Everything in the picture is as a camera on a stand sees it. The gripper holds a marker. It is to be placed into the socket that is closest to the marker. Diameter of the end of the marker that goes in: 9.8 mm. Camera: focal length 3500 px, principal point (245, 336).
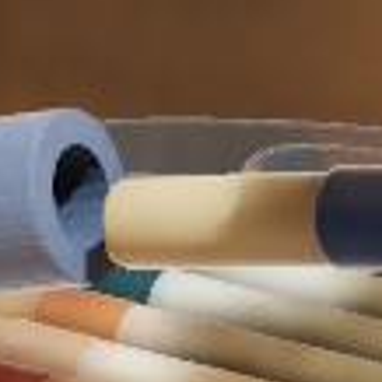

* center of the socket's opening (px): (81, 196)
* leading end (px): (121, 223)
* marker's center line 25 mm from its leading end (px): (327, 219)
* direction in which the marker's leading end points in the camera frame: [-0.88, 0.00, 0.48]
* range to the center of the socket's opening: 38.0 cm
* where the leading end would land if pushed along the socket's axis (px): (87, 227)
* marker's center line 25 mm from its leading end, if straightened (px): (324, 199)

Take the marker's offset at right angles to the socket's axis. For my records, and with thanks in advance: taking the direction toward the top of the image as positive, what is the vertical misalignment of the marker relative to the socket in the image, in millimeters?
-3.5 mm

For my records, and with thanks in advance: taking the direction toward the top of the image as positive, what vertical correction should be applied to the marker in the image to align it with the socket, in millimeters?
+3.5 mm

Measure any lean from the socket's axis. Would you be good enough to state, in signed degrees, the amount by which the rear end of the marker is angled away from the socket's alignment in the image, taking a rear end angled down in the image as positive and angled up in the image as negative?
+5°

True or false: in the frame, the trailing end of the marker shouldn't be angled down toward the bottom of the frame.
True
